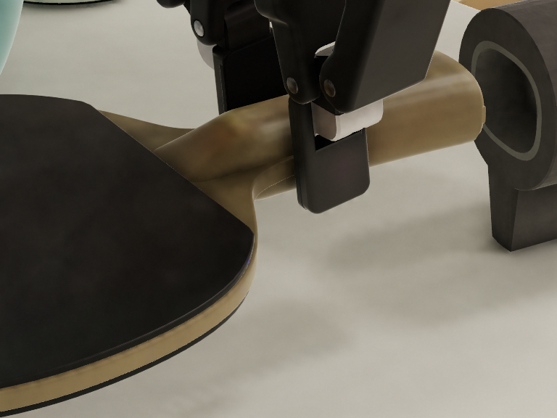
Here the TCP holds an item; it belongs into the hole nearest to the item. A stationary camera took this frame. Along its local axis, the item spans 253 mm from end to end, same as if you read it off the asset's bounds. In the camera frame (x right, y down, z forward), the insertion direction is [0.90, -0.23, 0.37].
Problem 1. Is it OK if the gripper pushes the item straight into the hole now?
No. Swing the item's back end 2° up in the image and 7° away from the camera, pivoting on its leading end. Shift the item 5.7 mm down in the image and 14.8 mm away from the camera. Then guide it straight in.
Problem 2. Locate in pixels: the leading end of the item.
(453, 94)
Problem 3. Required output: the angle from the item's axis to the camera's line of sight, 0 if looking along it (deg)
55
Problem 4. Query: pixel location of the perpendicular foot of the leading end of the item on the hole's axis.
(436, 117)
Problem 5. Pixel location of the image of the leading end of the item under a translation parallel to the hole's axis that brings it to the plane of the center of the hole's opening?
(523, 77)
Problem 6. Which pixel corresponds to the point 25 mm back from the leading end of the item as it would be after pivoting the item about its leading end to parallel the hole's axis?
(382, 111)
